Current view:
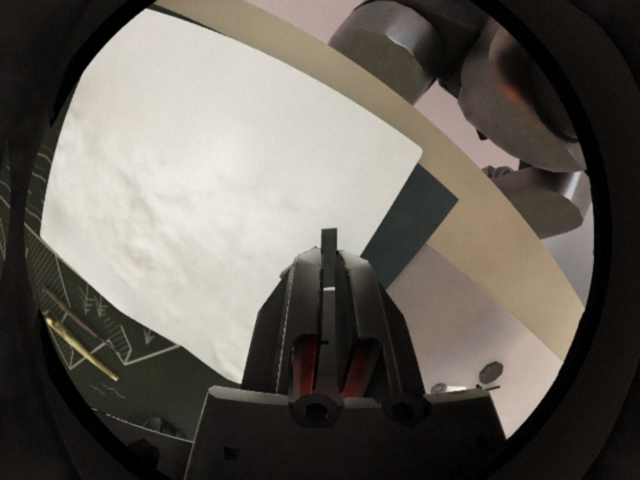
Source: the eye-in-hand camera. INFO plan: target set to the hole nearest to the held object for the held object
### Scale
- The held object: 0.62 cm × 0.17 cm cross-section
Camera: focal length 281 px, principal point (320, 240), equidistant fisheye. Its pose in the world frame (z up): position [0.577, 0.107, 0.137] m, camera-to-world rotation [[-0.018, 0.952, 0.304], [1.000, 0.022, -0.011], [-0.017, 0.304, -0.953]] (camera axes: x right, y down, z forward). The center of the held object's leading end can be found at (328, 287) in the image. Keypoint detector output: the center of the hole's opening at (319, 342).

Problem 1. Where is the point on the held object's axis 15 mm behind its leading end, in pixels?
(328, 250)
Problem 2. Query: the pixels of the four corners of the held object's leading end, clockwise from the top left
(320, 286), (335, 285), (336, 287), (320, 288)
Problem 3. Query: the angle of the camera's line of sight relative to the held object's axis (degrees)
68
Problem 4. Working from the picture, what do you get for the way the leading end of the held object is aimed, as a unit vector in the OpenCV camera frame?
[0.01, 0.98, 0.21]
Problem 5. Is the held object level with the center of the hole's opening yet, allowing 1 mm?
no
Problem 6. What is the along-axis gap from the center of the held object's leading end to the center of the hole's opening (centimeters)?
2.05
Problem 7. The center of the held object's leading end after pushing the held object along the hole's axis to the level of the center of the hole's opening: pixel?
(326, 329)
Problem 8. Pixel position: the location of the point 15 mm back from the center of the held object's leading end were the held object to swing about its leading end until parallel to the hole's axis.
(329, 251)
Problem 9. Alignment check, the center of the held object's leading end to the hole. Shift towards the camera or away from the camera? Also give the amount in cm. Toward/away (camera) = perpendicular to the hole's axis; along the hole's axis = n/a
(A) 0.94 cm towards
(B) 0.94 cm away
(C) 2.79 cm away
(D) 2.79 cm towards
A
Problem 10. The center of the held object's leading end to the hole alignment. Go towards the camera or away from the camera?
towards
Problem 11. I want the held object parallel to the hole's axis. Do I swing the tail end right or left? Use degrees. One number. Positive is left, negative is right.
-1
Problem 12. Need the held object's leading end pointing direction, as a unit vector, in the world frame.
[1.00, 0.02, 0.09]
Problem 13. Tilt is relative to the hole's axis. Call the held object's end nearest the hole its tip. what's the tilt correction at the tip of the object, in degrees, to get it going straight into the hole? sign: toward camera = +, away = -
-5°
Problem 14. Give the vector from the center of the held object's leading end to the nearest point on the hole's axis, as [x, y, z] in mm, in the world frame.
[0.0, -2.9, 9.3]
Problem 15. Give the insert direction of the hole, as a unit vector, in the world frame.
[1.00, 0.00, 0.00]
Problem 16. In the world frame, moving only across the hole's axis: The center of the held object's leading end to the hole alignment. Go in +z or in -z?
+z
